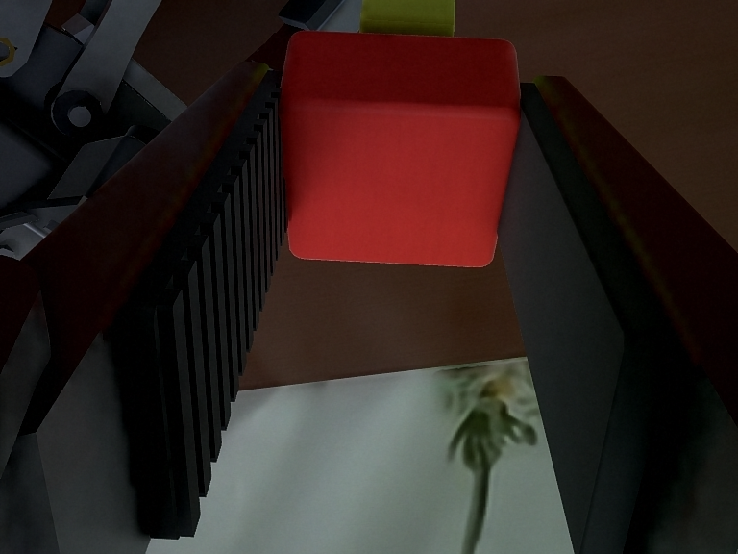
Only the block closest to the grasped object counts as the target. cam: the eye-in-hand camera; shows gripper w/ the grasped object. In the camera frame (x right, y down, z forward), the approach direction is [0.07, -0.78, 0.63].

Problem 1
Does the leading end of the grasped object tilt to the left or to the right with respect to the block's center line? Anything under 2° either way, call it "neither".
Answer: neither
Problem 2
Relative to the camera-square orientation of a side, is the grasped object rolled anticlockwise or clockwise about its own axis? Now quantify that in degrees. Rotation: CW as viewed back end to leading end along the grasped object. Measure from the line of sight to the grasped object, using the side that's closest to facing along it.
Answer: 1° clockwise
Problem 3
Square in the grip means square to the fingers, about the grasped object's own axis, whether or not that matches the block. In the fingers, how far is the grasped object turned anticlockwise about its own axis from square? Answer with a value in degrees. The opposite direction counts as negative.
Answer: 0
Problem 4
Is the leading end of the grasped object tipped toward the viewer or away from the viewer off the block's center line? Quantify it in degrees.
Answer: 1° toward
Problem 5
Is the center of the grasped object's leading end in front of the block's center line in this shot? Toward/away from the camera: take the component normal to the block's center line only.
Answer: Yes
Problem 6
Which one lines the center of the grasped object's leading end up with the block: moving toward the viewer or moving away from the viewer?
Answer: Away
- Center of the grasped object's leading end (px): (397, 119)
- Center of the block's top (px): (402, 103)
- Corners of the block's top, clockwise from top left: (358, 19), (456, 24), (439, 173), (357, 168)
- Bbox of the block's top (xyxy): [357, 19, 456, 173]
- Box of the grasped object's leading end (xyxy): [287, 25, 518, 196]
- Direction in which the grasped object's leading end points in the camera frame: [0.05, -0.79, 0.62]
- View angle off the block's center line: 39°
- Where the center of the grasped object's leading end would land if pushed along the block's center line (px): (400, 89)
